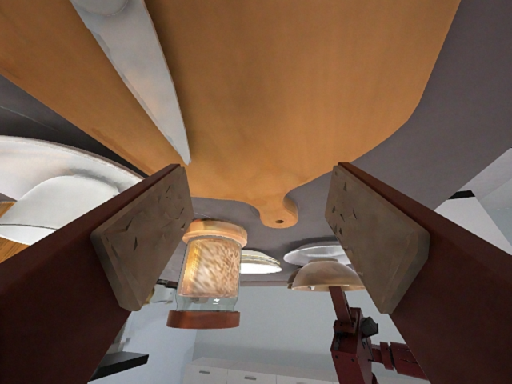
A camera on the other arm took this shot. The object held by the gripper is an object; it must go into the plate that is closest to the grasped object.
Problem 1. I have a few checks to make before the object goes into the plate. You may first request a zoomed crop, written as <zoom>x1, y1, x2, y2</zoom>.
<zoom>230, 160, 440, 370</zoom>
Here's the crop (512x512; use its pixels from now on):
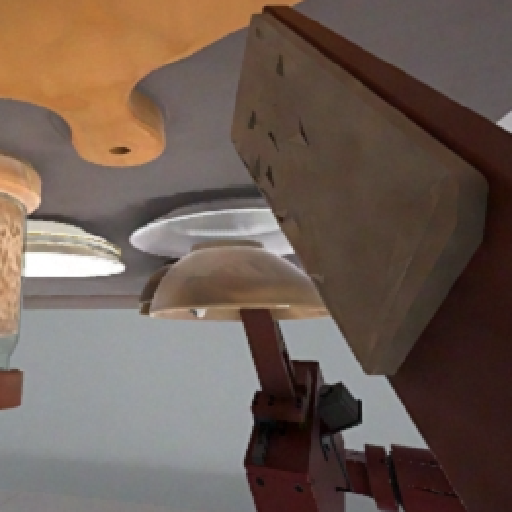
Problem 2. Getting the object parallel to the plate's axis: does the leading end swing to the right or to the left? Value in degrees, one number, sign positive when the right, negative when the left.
0
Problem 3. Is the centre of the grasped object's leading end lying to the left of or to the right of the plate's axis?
Left
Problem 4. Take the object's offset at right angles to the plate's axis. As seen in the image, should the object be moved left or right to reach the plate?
Right
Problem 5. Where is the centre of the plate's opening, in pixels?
(235, 239)
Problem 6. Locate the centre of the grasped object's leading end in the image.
(225, 247)
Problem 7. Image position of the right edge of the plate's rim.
(350, 233)
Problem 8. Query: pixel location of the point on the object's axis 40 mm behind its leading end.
(235, 302)
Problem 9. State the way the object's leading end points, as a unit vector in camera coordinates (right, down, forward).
[0.02, -0.84, 0.54]
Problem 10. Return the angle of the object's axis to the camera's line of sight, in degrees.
79°
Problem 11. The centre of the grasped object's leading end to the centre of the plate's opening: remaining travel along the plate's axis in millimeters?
8.5 mm
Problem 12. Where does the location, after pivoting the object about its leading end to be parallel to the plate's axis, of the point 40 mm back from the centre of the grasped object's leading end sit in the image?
(235, 302)
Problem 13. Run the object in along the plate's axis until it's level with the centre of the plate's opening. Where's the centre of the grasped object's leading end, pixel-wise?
(224, 237)
